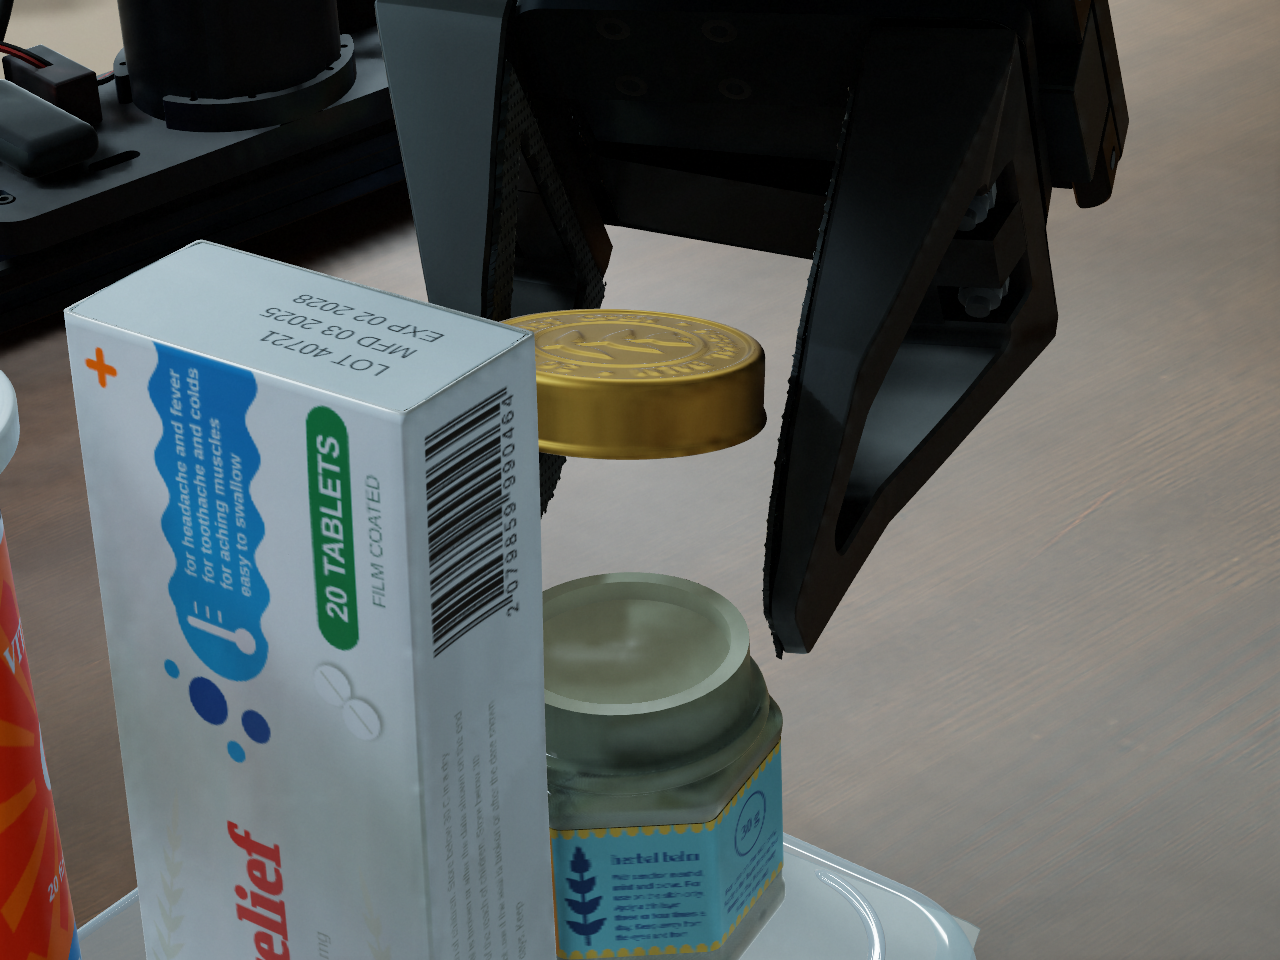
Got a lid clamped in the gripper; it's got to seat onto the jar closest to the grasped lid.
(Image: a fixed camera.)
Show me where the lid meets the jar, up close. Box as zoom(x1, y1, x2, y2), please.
zoom(330, 210, 990, 870)
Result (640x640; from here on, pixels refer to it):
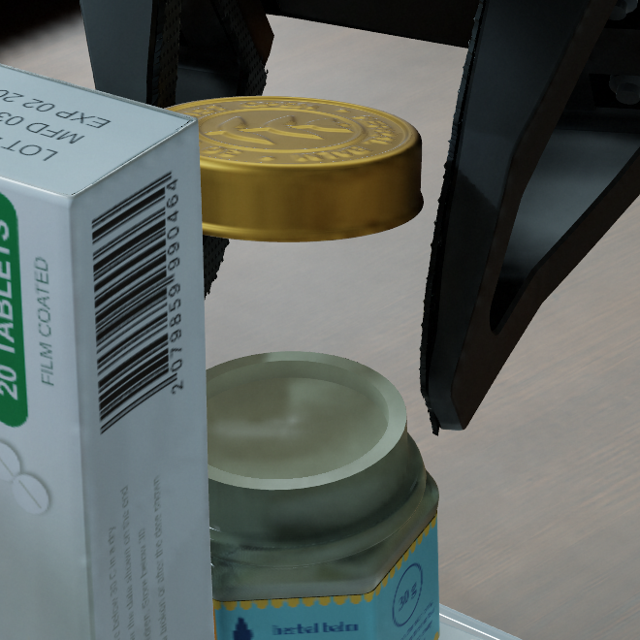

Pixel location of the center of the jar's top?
(283, 417)

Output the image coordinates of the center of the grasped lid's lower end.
(276, 201)

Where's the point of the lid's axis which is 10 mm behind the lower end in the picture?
(278, 131)

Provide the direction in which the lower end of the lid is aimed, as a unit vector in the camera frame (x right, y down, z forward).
[-0.03, 0.95, 0.30]

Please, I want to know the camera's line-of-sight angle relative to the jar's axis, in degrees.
56

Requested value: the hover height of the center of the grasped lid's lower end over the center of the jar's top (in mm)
35.6

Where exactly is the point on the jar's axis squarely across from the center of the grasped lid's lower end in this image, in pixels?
(271, 202)

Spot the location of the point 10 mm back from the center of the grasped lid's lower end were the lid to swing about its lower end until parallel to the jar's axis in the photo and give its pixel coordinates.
(273, 137)

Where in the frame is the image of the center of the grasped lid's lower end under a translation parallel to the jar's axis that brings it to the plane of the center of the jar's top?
(288, 416)

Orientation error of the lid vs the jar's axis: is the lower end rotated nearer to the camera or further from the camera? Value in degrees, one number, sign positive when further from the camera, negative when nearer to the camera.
-14

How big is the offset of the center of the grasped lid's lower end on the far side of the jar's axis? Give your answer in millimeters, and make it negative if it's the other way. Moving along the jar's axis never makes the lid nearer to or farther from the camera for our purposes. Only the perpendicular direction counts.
0.2

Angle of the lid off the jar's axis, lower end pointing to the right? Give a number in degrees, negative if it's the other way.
-4
